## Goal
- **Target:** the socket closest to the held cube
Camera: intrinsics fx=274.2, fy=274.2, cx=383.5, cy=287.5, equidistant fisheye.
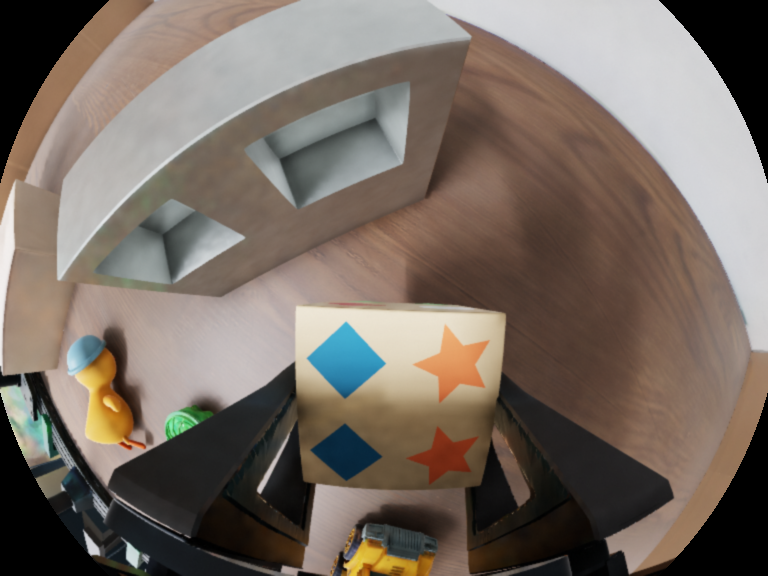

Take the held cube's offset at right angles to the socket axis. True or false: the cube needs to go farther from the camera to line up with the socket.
False
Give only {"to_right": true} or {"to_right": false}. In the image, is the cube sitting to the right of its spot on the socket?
{"to_right": false}
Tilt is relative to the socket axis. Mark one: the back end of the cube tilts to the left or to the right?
left
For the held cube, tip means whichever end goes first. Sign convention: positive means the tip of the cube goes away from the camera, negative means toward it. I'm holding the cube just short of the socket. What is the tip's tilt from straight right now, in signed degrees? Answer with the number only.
-1.7
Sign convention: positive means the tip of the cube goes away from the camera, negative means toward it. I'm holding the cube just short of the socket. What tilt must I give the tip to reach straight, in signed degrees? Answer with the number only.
1.7
